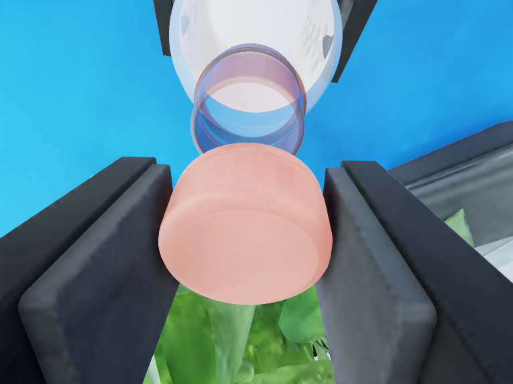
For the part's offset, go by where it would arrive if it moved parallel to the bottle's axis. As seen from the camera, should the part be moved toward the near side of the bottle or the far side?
near

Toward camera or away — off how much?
9.0 mm away from the camera.

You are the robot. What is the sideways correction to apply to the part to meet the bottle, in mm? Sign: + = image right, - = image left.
-1.5 mm

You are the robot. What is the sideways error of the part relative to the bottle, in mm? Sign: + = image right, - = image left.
+1.5 mm

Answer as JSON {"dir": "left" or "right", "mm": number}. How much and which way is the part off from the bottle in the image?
{"dir": "right", "mm": 1.5}
